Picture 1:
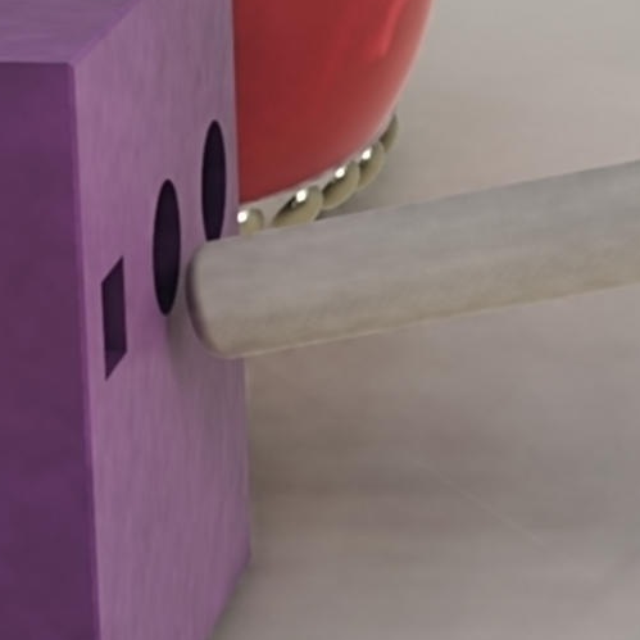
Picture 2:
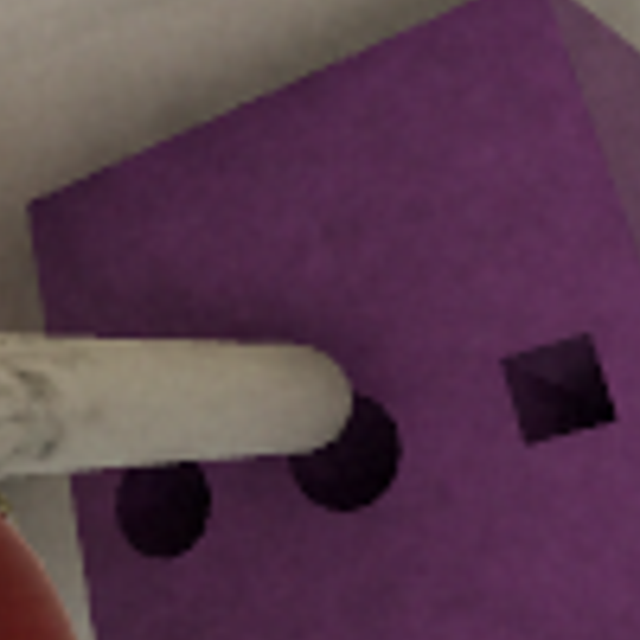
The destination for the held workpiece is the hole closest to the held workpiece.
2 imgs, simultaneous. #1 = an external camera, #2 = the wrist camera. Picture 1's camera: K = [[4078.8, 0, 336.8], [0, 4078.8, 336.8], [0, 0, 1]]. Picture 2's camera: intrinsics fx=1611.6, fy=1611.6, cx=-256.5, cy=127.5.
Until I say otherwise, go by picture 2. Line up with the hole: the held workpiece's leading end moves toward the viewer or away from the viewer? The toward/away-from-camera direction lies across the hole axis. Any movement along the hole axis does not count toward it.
toward

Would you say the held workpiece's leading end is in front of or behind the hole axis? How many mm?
5.4 mm behind

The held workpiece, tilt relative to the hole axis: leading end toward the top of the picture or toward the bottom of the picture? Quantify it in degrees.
9° up

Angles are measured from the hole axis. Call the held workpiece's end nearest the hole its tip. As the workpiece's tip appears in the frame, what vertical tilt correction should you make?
Tip tilted down

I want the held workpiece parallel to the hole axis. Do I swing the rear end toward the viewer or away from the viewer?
away

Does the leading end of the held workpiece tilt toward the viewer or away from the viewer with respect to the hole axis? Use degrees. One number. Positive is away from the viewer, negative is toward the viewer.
9
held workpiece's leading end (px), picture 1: (198, 303)
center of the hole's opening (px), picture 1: (166, 247)
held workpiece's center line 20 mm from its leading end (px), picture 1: (363, 273)
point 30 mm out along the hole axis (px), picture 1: (426, 252)
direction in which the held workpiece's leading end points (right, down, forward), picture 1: [-0.95, 0.17, 0.27]
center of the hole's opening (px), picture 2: (343, 450)
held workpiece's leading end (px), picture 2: (306, 397)
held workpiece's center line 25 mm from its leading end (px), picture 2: (219, 399)
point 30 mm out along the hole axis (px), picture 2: (214, 408)
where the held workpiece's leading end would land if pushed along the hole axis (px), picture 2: (318, 401)
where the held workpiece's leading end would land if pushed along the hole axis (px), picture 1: (172, 303)
